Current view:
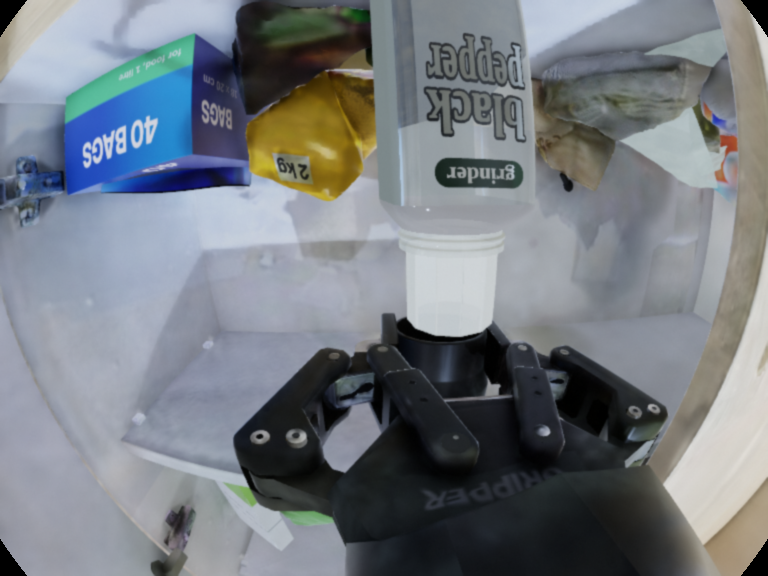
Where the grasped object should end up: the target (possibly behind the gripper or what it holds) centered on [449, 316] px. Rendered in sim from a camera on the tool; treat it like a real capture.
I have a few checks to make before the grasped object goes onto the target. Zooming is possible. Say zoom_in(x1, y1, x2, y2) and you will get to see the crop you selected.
zoom_in(310, 210, 520, 420)
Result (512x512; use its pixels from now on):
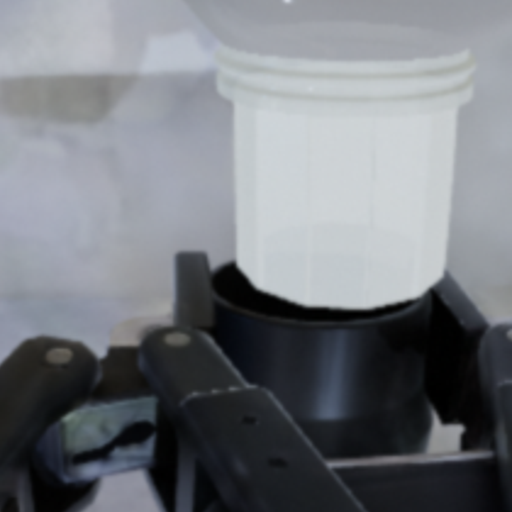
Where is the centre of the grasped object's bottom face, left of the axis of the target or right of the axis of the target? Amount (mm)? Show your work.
Leading end at [316, 282], target at [341, 259]
Gap along the axis ≈ 5.5 mm
Pushed straight on, it lands at [317, 258]
Its miss has a component of 23.7 px left
Scale that way ≈ 5.01 px/mm
Offset = 23.7 / 5.01 = 4.7 mm
=> 4.7 mm left
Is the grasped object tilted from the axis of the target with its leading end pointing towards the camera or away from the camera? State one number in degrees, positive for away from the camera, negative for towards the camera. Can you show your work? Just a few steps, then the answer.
Leading end at [316, 282]
30 mm back along its center line: [309, 413]
If it were straight, that would be at [311, 402]
The difference has a component of 11.5 px towards the camera
At about 2.7 px/mm, that's 11.5 / 2.7 = 4.3 mm
Its tail end leans asin(4.3 / 30) = 8° that way, so its leading end points away from the camera
=> 8
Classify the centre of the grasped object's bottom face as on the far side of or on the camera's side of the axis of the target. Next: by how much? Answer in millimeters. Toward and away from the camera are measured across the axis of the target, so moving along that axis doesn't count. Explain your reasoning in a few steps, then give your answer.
Leading end at [316, 282], target at [341, 259]
Gap along the axis ≈ 5.5 mm
Pushed straight on, it lands at [317, 258]
Its miss has a component of 0.6 px away from the camera
Scale that way ≈ 2.15 px/mm
Offset = 0.6 / 2.15 = 0.3 mm
=> 0.3 mm to the far side
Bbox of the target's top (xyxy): [239, 219, 443, 308]
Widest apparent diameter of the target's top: 203 px
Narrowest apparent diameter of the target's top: 89 px
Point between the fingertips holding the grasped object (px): [305, 289]
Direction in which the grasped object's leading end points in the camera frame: [-0.01, -0.98, -0.21]
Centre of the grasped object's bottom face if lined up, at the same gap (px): [339, 283]
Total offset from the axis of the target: 4.7 mm
